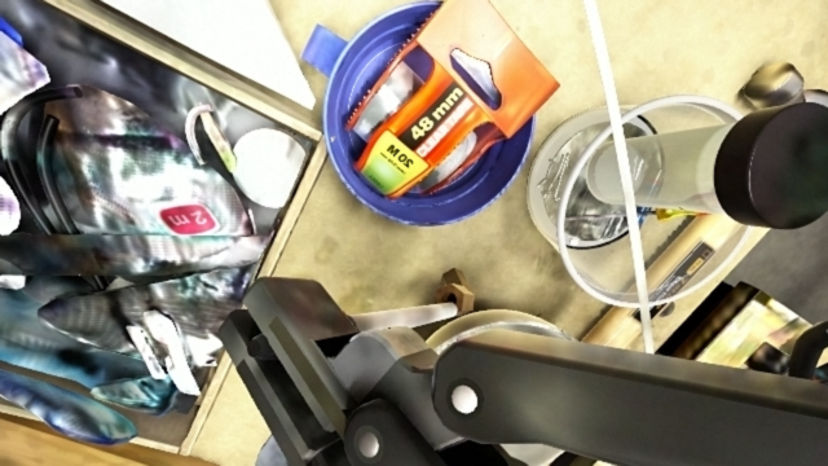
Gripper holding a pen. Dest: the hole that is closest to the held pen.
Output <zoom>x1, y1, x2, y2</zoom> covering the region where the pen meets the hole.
<zoom>370, 250, 500, 380</zoom>
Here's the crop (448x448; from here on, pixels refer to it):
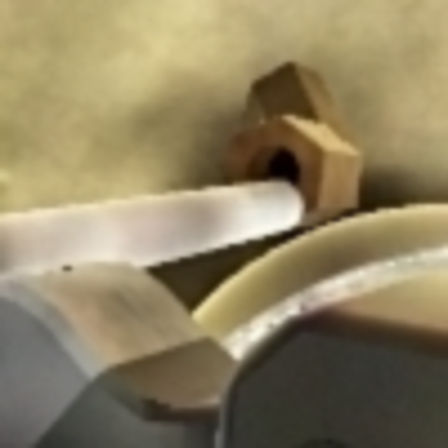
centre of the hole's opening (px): (273, 171)

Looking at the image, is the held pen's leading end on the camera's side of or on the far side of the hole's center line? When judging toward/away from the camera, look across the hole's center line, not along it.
camera's side

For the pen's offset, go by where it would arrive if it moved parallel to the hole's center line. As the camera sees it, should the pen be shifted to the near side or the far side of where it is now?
the far side

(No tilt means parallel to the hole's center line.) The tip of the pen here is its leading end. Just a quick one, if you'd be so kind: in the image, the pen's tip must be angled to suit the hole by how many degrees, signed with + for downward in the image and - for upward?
+3°
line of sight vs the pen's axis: 17°
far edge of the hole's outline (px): (247, 170)
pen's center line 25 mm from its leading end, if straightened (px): (229, 205)
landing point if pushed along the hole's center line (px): (280, 205)
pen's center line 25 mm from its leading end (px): (231, 214)
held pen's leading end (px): (279, 205)

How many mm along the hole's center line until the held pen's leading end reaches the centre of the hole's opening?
Unclear at this size: about 0 to 9 mm. A closer look would settle it.

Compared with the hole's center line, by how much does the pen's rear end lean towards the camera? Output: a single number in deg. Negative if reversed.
1
